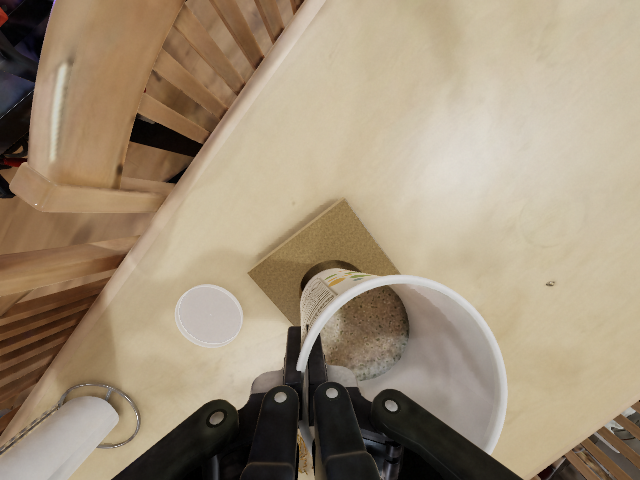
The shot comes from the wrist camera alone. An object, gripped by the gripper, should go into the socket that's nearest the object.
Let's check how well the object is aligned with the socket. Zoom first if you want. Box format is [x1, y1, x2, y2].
[170, 130, 520, 480]
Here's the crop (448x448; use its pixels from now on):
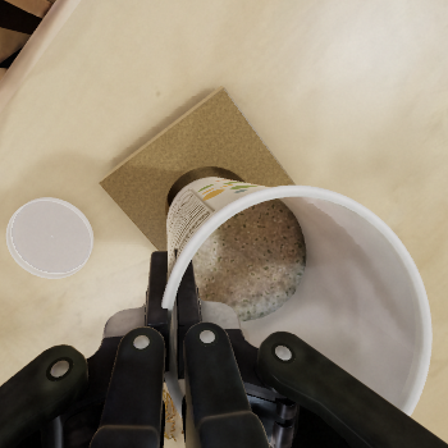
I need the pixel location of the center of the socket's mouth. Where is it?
[210, 209]
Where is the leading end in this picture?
[213, 224]
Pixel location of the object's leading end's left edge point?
[166, 232]
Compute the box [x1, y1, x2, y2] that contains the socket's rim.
[165, 166, 255, 250]
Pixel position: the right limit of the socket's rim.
[255, 203]
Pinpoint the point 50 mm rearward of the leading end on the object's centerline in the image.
[224, 237]
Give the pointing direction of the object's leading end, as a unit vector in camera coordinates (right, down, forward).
[-0.08, 0.09, 0.99]
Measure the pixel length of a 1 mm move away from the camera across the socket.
0.9
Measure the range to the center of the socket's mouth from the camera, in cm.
29.8 cm
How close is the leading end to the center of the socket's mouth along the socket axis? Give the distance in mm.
Hard to tell at this size: roughly 20 to 50 mm. A closer look would help.
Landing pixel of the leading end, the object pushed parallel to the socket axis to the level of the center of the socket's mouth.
[211, 210]
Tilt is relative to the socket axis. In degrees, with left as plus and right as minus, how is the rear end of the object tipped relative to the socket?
-7°
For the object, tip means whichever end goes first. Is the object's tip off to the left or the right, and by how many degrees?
The left, 7°
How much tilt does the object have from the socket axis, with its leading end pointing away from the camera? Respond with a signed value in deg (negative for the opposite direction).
17
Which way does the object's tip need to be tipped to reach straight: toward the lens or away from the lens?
Toward the lens, by 17°.
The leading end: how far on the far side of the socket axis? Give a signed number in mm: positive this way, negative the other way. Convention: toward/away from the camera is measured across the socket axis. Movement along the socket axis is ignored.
1.2
